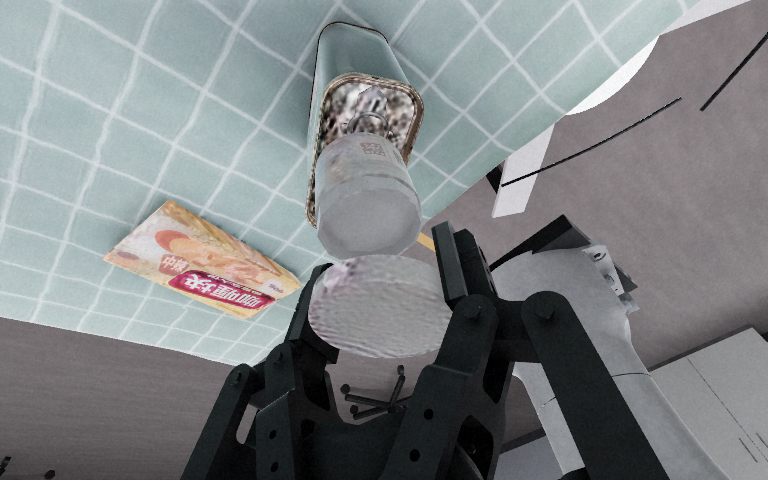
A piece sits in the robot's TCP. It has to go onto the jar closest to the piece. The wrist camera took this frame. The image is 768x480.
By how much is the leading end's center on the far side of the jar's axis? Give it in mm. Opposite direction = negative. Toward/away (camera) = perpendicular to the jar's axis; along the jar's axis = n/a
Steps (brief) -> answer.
Leading end at (384, 300), jar at (371, 229)
Gap along the axis ≈ 39.0 mm
Pushed straight on, it lands at (370, 229)
Its miss has a component of 0.8 px toward the camera
Scale that way ≈ 1.56 px/mm
Offset = 0.8 / 1.56 = 0.5 mm
Answer: -0.5

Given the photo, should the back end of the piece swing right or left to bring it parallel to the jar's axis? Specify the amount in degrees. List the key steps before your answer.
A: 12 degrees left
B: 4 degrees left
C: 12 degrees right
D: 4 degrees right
Leading end at (384, 300)
10 mm back along its center line: (383, 323)
If it were straight, that would be at (389, 323)
The difference has a component of 5.7 px left
At about 2.77 px/mm, that's 5.7 / 2.77 = 2.1 mm
Its back end leans asin(2.1 / 10) = 12° that way, so its leading end points right
Answer: C

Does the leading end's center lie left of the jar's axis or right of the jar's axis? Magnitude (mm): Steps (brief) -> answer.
Leading end at (384, 300), jar at (371, 229)
Gap along the axis ≈ 39.0 mm
Pushed straight on, it lands at (370, 229)
Its miss has a component of 0.7 px left
Scale that way ≈ 2.21 px/mm
Offset = 0.7 / 2.21 = 0.3 mm
Answer: left, 0.3 mm
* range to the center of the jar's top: 16.5 cm
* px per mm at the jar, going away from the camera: 1.6
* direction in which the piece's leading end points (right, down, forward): [0.04, -0.74, 0.68]
